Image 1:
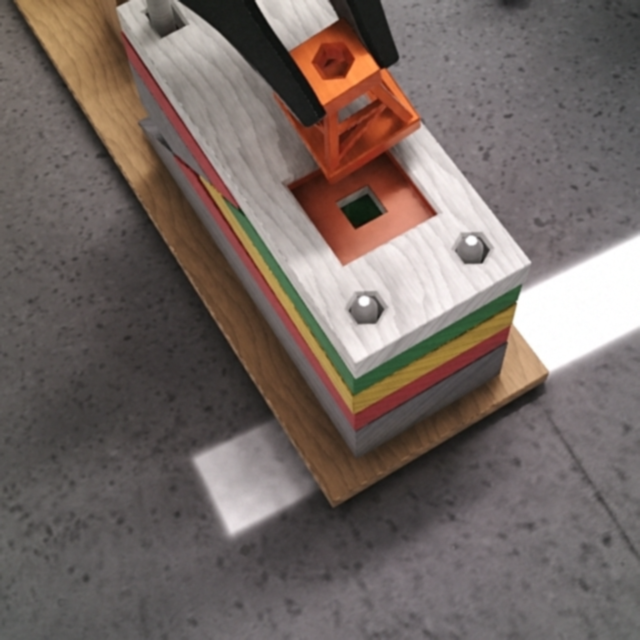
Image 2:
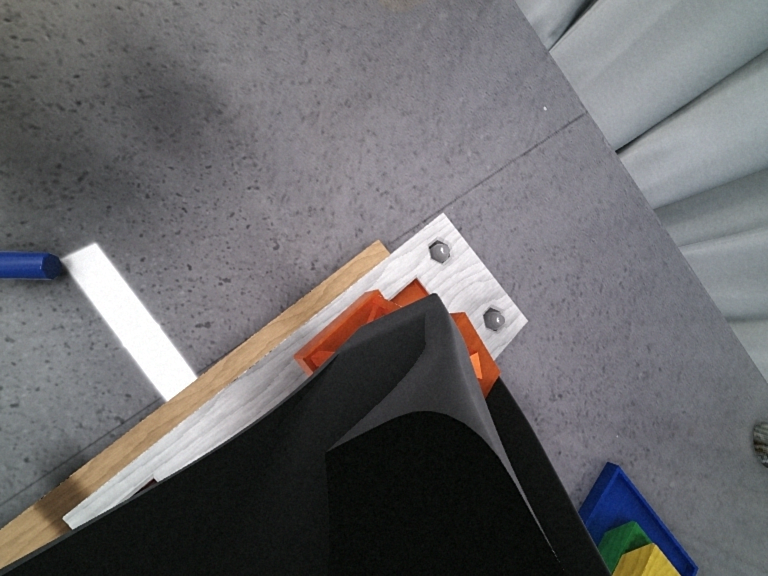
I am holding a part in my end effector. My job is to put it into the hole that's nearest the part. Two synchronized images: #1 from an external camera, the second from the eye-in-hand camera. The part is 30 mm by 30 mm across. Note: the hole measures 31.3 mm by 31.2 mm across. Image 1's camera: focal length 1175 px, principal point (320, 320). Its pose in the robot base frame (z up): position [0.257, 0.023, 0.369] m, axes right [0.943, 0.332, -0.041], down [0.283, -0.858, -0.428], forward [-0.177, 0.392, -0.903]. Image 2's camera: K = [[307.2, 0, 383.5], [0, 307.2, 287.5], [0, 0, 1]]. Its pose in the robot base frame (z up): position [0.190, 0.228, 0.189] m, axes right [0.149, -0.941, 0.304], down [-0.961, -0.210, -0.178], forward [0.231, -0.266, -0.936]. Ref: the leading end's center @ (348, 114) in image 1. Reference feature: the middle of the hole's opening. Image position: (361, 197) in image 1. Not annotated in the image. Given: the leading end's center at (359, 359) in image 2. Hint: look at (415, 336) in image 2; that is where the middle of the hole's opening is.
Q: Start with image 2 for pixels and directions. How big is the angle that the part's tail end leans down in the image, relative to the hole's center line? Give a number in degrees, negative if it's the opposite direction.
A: 1
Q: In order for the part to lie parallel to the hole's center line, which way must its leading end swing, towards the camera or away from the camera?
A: away
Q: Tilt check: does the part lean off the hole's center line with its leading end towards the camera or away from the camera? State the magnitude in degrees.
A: towards, 17°
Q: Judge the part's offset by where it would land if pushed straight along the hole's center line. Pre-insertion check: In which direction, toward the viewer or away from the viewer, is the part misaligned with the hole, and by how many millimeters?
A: Toward the viewer, 22 mm
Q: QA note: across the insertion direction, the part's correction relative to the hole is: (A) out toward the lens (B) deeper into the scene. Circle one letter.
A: B
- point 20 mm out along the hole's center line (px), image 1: (360, 157)
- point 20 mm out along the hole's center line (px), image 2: (442, 334)
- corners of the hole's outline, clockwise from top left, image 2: (352, 331), (417, 274), (471, 341), (412, 403)
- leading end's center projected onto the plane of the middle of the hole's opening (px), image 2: (354, 358)
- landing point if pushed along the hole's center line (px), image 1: (348, 129)
